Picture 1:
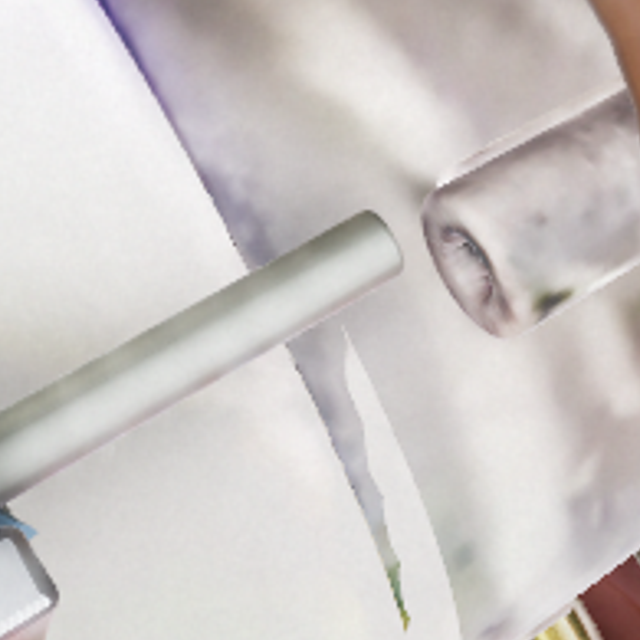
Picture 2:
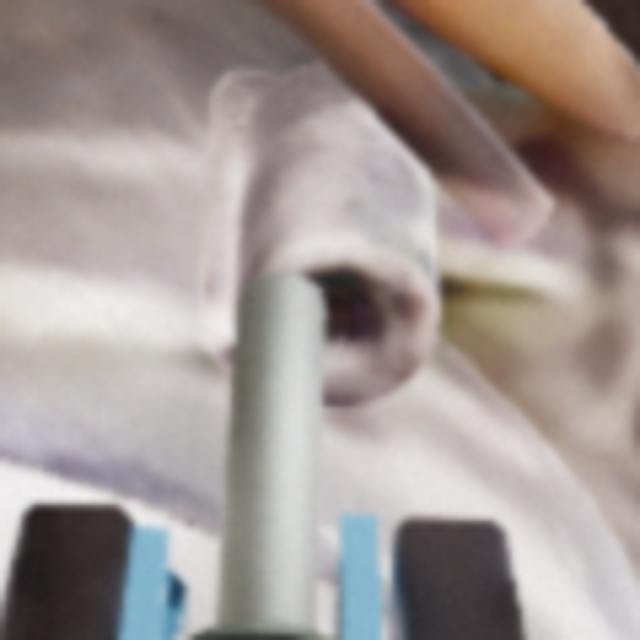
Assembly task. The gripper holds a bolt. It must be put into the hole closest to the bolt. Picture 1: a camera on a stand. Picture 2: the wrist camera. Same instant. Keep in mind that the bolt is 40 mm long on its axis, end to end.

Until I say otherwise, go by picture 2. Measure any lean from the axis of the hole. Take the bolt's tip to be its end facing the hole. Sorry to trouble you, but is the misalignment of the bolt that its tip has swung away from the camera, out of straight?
No

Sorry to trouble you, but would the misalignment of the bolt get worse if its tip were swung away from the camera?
No

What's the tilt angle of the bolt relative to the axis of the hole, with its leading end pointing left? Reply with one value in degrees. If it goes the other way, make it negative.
+1

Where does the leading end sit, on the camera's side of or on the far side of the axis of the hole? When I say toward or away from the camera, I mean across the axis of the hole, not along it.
camera's side

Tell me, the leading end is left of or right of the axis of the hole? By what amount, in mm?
left, 4 mm

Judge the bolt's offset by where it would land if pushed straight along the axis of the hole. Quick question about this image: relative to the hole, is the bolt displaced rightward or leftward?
It's displaced leftward.

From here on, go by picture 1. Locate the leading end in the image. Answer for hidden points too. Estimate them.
(388, 238)

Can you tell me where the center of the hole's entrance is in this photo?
(467, 268)

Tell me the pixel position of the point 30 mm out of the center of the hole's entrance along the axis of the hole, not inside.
(146, 444)

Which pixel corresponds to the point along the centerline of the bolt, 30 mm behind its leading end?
(31, 440)

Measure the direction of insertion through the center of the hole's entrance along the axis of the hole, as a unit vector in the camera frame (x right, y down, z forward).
[0.78, -0.45, 0.44]

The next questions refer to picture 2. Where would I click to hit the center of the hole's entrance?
(335, 327)

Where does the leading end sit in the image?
(281, 300)

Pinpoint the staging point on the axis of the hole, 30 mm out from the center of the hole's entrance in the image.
(325, 612)

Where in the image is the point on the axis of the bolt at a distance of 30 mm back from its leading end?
(265, 639)

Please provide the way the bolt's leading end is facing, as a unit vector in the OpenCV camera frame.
[0.04, -0.58, 0.81]

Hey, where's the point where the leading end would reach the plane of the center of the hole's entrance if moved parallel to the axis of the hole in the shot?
(285, 243)

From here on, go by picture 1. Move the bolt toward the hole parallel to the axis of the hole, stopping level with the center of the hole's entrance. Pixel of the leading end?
(461, 201)

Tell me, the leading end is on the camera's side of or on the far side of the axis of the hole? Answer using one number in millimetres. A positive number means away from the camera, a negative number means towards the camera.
-6

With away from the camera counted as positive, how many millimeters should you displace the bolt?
6 mm
